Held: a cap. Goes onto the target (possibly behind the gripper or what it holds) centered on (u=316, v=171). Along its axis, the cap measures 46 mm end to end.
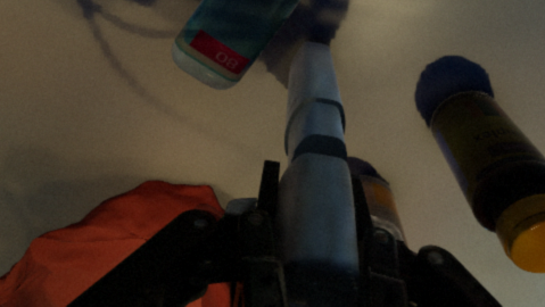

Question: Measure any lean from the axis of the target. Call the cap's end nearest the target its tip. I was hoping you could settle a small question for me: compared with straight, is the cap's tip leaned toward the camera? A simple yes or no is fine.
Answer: Yes
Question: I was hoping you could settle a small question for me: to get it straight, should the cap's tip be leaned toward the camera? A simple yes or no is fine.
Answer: No
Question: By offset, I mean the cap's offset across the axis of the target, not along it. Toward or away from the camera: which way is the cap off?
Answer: Away from the camera
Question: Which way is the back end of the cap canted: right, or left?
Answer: It's canted left.
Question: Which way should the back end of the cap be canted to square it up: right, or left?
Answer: It should be canted right.
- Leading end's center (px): x=312, y=192
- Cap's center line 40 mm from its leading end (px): x=311, y=288
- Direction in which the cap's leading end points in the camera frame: [0.04, -0.50, 0.86]
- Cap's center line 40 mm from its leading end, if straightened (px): x=316, y=281
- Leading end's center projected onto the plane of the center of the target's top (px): x=311, y=174
